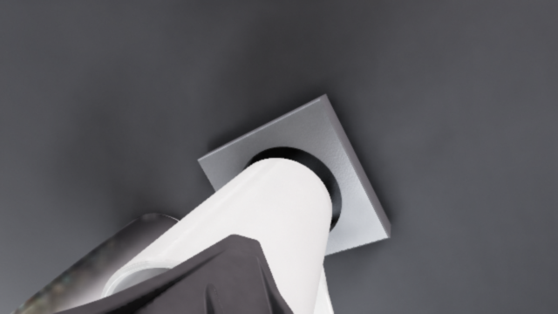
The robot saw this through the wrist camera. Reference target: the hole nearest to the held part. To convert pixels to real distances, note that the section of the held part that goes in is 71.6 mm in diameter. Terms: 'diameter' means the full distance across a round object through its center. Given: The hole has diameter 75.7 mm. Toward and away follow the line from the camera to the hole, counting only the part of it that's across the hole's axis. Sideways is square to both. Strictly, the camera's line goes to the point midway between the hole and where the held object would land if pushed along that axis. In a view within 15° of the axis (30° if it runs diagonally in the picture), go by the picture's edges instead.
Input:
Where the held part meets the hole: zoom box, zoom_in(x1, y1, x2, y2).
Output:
zoom_in(200, 80, 410, 290)
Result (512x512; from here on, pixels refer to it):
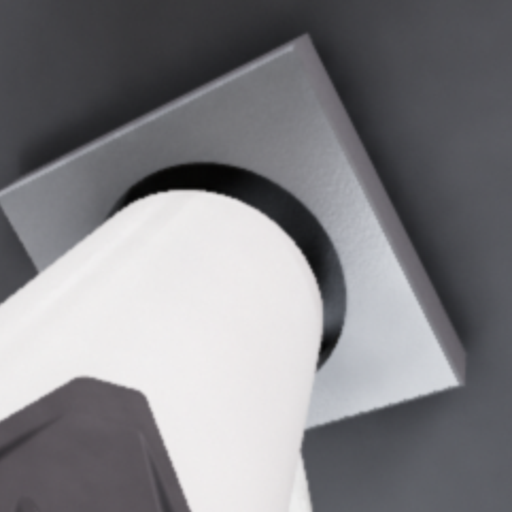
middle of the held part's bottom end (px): [201, 302]
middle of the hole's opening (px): [215, 287]
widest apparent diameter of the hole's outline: 263 px
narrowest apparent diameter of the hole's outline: 225 px
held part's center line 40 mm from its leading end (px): [156, 378]
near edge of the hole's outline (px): [282, 187]
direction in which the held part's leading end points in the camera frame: [0.29, -0.34, 0.89]
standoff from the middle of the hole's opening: 5.2 mm
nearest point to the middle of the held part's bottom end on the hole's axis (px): [209, 295]
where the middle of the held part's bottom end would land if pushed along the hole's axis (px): [207, 294]
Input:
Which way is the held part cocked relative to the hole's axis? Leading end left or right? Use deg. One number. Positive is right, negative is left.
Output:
-1
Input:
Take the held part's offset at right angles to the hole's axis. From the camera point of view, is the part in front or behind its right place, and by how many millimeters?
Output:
Behind, 3.4 mm
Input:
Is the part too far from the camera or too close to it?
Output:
Too far from the camera, by 3.4 mm.
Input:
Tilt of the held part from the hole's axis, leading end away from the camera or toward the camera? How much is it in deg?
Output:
0°
